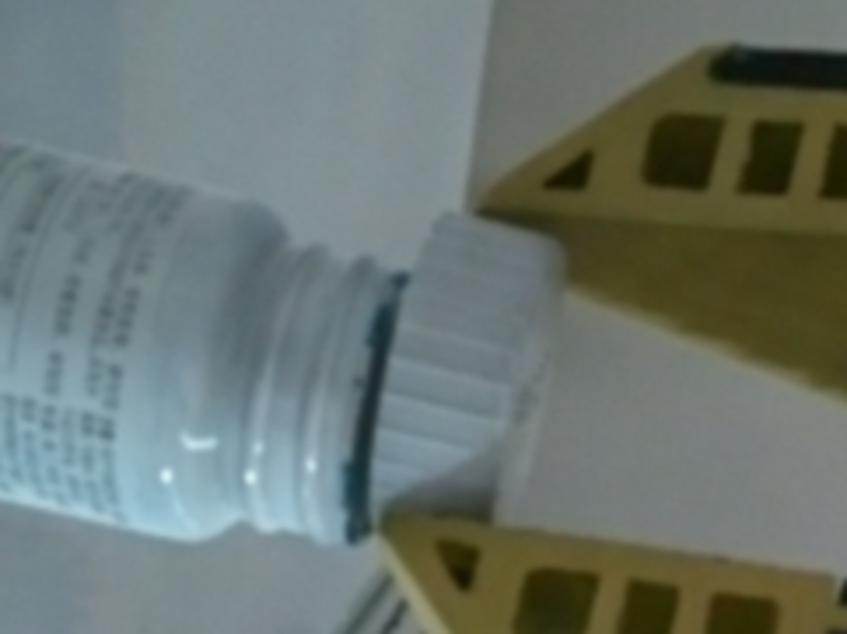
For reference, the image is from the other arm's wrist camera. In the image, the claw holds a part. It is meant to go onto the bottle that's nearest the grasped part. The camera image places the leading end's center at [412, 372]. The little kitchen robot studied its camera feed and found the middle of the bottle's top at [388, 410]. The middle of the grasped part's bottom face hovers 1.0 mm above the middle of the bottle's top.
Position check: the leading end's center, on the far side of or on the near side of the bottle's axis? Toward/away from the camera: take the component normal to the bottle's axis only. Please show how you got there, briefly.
Leading end at [412, 372], bottle at [388, 410]
Gap along the axis ≈ 1.0 mm
Pushed straight on, it lands at [404, 370]
Its miss has a component of 7.3 px to the far side
Scale that way ≈ 1.61 px/mm
Offset = 7.3 / 1.61 = 4.5 mm
Final answer: far side

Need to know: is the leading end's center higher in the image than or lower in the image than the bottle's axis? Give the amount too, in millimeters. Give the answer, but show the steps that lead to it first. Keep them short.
Leading end at [412, 372], bottle at [388, 410]
Gap along the axis ≈ 1.0 mm
Pushed straight on, it lands at [404, 370]
Its miss has a component of 42.0 px toward the top of the picture
Scale that way ≈ 7.9 px/mm
Offset = 42.0 / 7.9 = 5.3 mm
Final answer: higher, 5.3 mm

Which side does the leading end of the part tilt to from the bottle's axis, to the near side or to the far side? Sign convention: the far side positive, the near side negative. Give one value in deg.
-2
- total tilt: 3°
